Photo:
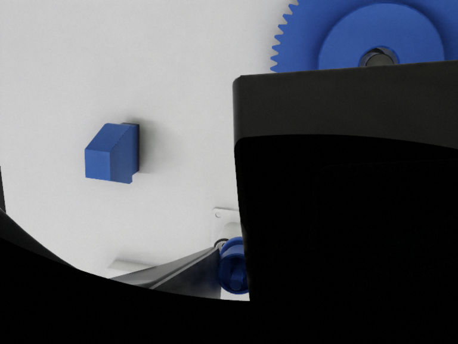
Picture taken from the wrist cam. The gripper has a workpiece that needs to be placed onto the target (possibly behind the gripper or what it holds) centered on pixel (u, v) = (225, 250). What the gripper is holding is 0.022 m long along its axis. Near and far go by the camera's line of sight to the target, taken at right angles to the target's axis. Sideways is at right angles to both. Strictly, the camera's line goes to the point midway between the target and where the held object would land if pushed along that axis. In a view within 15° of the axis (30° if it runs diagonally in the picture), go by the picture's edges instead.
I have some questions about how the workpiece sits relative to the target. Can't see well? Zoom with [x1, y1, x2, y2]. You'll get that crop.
[210, 200, 310, 300]
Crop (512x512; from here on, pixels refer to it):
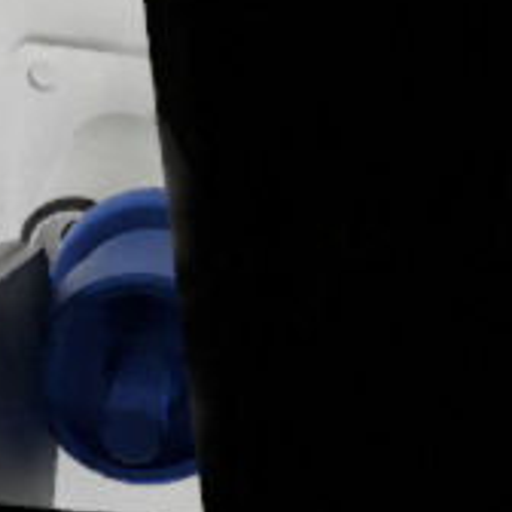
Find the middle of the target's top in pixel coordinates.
(77, 257)
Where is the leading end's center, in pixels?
(159, 289)
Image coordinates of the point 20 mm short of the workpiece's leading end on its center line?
(135, 417)
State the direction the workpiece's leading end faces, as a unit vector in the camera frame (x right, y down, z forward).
[0.10, -0.17, 0.98]
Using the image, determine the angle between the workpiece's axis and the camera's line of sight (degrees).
21°
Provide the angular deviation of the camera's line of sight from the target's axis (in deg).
30°
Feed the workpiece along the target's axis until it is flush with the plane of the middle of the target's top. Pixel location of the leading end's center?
(162, 281)
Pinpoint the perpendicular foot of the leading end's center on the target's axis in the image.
(73, 265)
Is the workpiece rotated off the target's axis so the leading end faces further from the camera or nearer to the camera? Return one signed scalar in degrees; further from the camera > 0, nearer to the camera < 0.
+9
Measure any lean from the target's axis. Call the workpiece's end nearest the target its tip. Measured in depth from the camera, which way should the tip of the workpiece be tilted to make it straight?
Toward the camera
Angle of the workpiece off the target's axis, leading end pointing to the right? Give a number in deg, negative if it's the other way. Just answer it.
-4
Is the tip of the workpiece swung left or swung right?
It's swung left.
